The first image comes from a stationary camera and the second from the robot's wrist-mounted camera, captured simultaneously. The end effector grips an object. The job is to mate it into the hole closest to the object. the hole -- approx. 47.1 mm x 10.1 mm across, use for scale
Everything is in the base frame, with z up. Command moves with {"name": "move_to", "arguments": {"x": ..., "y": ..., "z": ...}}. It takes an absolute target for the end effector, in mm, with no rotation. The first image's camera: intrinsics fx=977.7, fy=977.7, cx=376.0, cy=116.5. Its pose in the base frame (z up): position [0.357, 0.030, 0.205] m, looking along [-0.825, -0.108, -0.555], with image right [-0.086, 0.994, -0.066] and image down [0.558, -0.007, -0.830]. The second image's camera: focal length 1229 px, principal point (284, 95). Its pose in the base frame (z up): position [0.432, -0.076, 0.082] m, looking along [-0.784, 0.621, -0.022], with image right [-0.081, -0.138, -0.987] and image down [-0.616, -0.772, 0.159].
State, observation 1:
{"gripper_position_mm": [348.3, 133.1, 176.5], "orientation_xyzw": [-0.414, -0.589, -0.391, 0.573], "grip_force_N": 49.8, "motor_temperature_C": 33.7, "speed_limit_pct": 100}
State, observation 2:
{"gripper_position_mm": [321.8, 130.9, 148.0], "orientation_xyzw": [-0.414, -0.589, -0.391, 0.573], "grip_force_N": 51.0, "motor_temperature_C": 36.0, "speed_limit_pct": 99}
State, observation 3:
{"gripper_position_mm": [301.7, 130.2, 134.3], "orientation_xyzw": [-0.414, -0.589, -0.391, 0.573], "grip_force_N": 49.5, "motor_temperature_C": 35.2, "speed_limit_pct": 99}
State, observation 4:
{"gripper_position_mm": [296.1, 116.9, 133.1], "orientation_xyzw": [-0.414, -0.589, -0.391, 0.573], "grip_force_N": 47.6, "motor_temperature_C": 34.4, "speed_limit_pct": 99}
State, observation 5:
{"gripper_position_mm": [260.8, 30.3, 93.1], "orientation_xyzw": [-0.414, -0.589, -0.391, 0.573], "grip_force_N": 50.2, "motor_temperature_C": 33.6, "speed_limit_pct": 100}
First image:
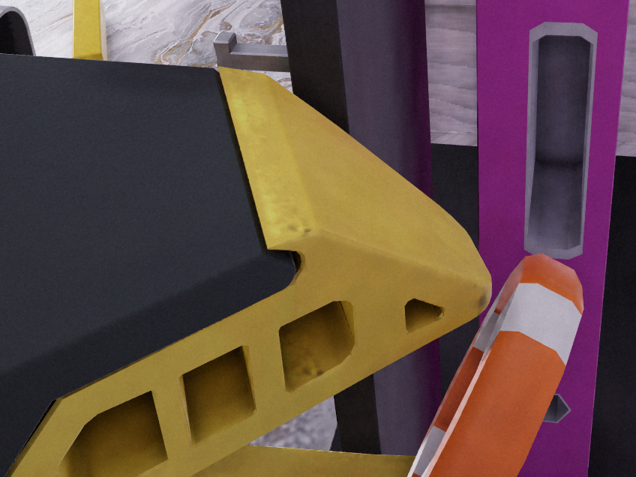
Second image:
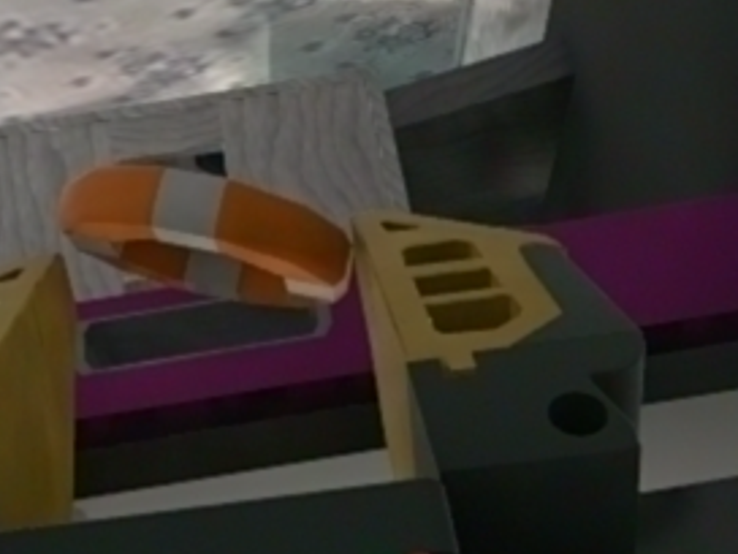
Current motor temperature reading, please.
33.6 C

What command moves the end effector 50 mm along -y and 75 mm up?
{"name": "move_to", "arguments": {"x": 260.8, "y": -19.7, "z": 168.1}}

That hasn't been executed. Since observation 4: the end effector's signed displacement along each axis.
[-35.3, -86.6, -40.0]

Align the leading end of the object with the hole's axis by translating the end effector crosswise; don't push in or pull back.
{"name": "move_to", "arguments": {"x": 261.2, "y": 33.8, "z": 100.4}}
